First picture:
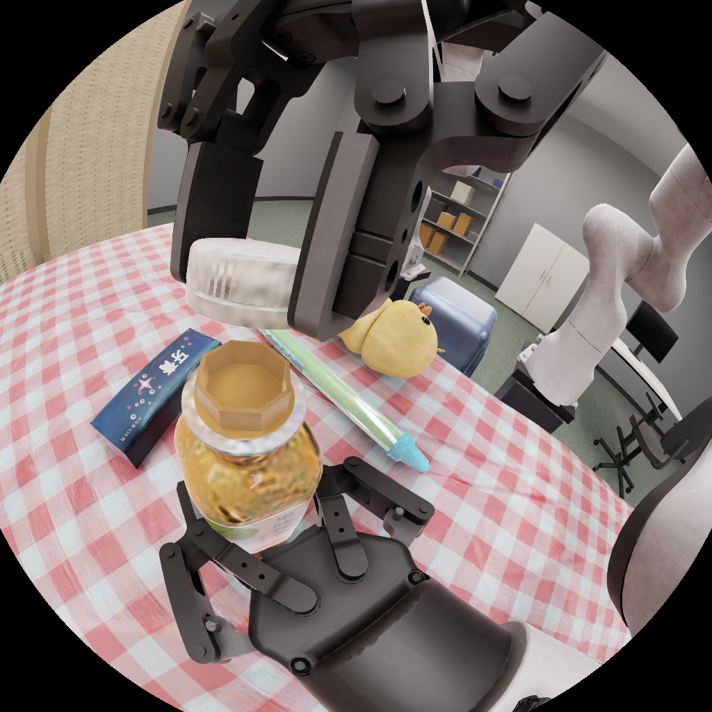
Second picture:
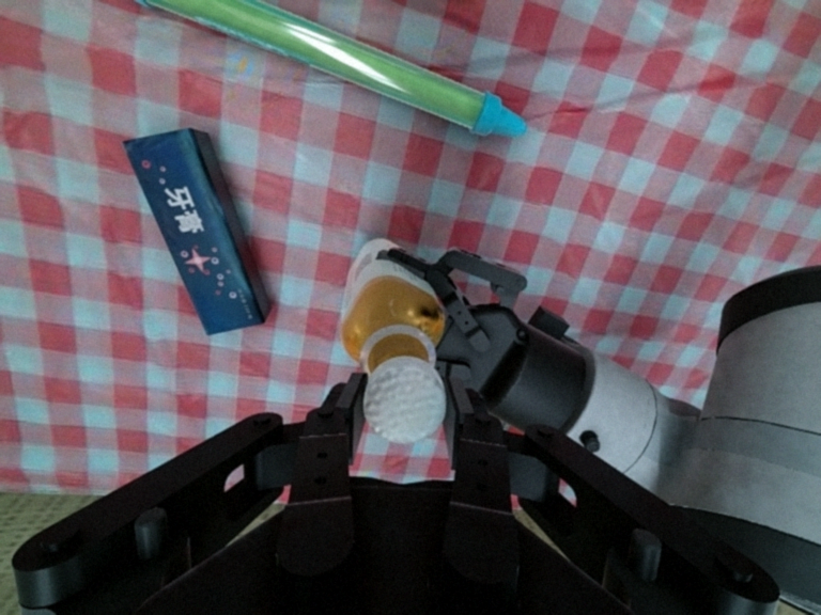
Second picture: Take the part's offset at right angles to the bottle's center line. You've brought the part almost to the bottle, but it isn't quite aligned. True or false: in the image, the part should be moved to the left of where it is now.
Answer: True
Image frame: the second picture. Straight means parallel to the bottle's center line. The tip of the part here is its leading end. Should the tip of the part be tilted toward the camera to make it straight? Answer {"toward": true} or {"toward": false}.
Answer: {"toward": true}
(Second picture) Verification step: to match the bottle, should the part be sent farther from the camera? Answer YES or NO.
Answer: YES
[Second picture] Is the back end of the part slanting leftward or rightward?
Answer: It slants leftward.
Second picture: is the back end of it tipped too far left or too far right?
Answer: left
